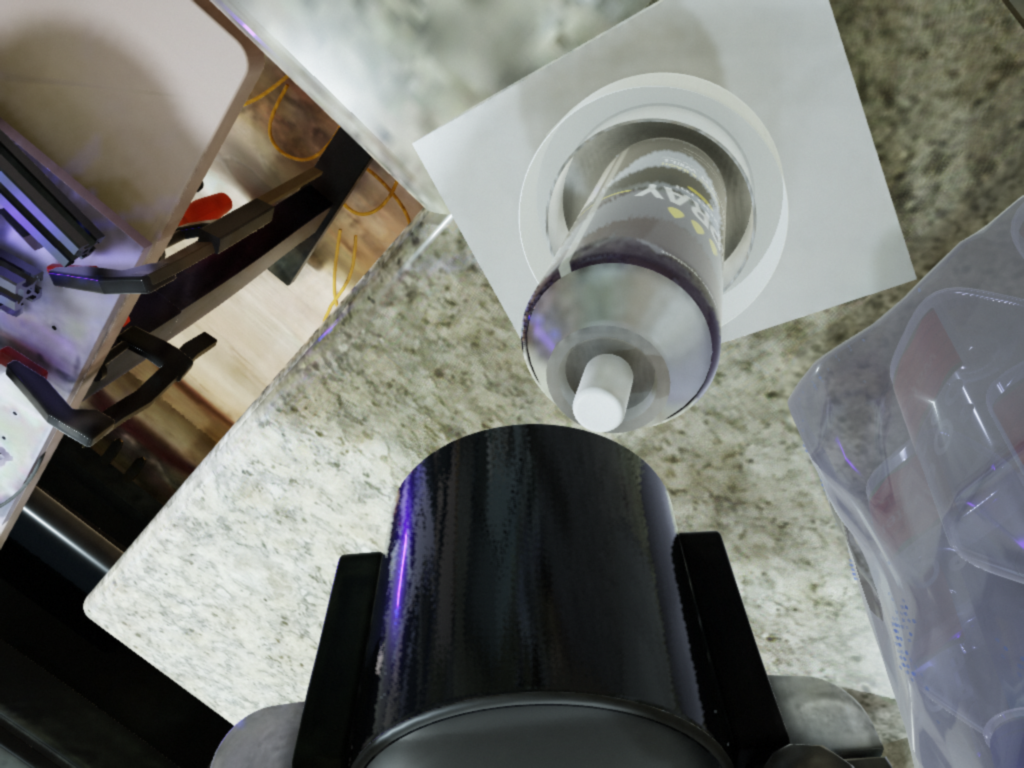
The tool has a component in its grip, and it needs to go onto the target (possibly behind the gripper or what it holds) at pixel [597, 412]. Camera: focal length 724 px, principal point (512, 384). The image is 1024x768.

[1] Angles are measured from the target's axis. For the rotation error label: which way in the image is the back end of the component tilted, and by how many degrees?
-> Right, 15.7°
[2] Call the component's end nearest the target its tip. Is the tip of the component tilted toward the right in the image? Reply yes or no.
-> no
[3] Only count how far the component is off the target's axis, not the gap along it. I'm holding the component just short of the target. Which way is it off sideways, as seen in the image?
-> Left.
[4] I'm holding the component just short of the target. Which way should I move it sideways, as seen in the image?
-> Right.
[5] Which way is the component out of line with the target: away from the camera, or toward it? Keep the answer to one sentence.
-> It is out of line away from the camera.
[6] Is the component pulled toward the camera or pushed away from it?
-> pushed
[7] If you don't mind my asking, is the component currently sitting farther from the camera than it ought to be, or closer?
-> farther
